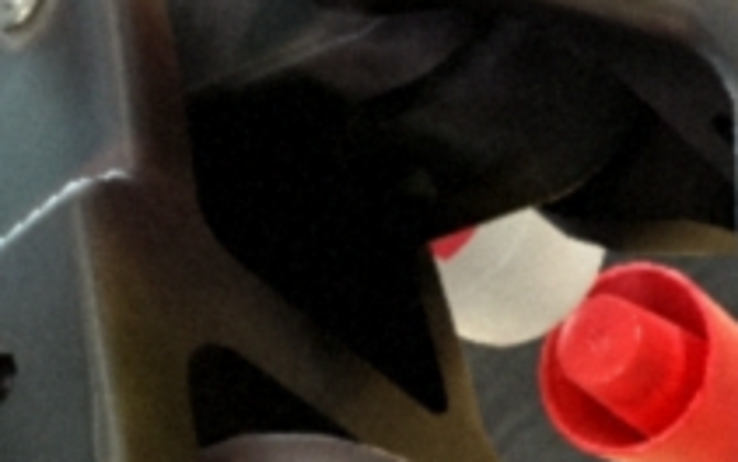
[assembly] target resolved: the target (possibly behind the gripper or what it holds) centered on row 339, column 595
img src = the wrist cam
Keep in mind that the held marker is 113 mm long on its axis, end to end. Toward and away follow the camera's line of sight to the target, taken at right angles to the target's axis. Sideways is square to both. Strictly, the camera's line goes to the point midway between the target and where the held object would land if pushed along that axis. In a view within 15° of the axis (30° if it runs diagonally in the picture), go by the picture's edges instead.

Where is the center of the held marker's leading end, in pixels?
[519, 251]

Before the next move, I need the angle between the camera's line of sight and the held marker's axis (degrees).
38.2°

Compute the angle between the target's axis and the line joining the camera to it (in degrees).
36.6°

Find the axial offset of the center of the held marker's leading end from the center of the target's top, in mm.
14 mm

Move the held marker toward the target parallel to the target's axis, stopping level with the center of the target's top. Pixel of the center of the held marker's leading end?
[601, 304]

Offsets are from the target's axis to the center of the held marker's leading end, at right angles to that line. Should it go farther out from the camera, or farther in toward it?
Farther in toward the camera, 2 mm.

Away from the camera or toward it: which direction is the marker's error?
Away from the camera.

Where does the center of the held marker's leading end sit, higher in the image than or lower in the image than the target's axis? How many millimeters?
higher, 3 mm
